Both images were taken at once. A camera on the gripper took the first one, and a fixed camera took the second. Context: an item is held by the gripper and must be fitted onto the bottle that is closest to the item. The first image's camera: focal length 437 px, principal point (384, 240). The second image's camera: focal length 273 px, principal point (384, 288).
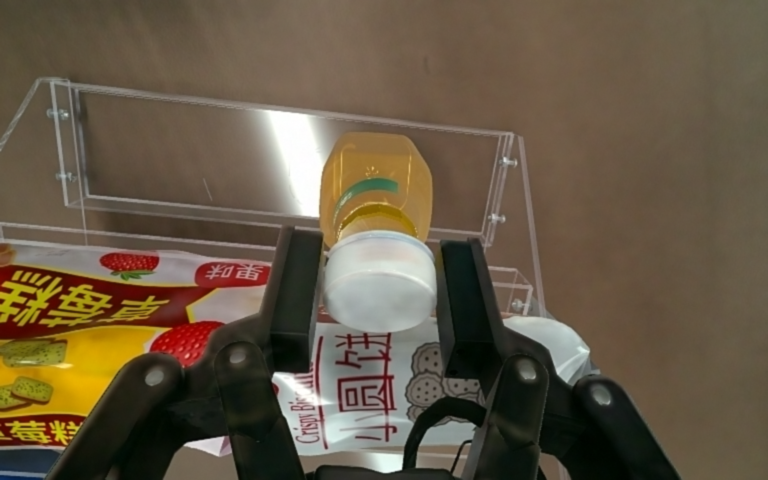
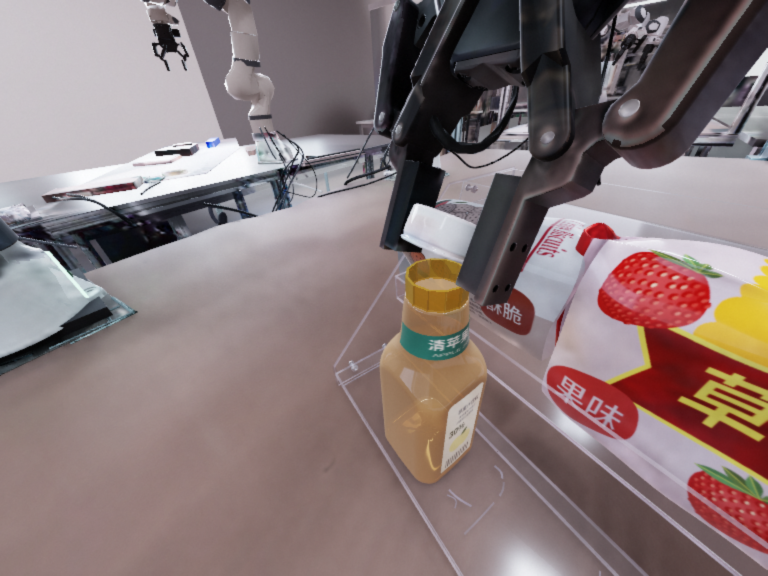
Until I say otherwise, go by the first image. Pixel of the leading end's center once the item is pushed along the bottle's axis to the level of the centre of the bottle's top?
(379, 253)
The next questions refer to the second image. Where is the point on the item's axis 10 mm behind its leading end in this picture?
(446, 231)
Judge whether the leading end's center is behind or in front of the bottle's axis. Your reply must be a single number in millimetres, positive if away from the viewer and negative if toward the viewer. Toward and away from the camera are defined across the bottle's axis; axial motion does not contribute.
0.4
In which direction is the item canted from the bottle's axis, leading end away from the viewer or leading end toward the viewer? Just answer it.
toward
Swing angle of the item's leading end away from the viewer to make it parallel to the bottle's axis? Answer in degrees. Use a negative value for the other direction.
23
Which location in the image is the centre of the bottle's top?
(437, 273)
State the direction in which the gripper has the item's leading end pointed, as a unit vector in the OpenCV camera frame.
[-0.36, 0.90, 0.26]
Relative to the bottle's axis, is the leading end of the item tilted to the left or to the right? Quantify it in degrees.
20 deg left
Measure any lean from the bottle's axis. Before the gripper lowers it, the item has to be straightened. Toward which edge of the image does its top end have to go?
Left
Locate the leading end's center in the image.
(437, 251)
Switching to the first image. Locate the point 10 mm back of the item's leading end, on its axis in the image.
(380, 288)
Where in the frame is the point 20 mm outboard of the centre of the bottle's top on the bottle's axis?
(378, 274)
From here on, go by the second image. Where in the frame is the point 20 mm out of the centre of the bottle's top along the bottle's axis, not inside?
(439, 237)
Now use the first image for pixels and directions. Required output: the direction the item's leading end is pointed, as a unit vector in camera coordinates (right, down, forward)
[0.01, -0.76, 0.65]
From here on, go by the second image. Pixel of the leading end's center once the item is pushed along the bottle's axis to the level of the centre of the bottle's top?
(436, 273)
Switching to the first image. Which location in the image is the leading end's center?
(380, 265)
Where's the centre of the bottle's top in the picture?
(377, 253)
